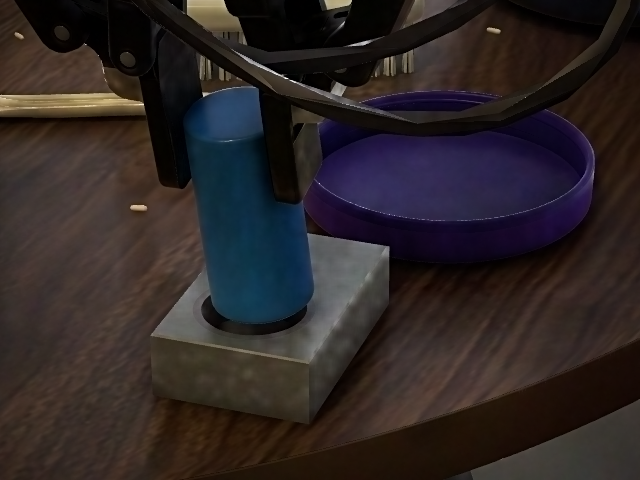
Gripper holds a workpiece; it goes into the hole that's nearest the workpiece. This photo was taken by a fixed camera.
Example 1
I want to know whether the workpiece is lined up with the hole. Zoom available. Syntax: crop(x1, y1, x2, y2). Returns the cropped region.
crop(120, 30, 470, 380)
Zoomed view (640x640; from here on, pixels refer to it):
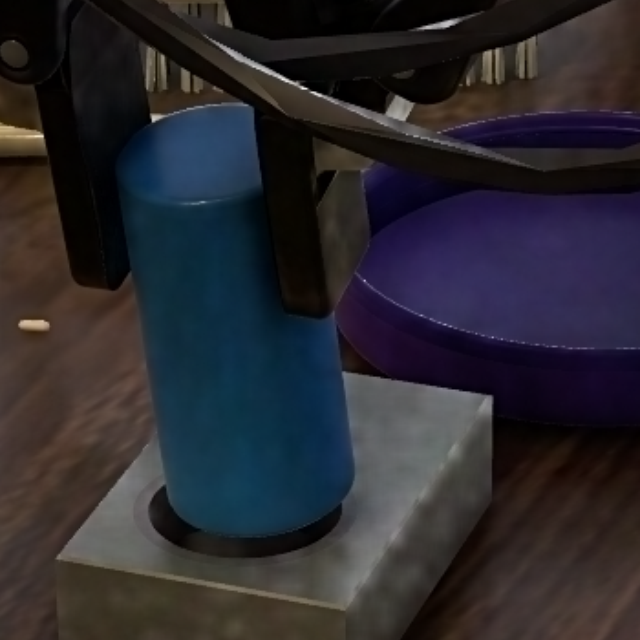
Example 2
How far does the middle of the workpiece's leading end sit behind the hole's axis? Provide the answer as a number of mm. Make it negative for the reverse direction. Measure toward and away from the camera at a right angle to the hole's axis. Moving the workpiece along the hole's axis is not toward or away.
0.5
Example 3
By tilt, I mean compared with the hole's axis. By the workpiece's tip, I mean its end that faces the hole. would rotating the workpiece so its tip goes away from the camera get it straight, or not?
no
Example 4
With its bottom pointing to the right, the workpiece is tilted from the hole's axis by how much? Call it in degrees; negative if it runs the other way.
6
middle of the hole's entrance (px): [245, 509]
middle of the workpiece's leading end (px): [261, 485]
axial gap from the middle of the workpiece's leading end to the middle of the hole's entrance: 3.9 mm
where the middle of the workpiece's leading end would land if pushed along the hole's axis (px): [262, 507]
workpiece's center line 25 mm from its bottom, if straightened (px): [259, 341]
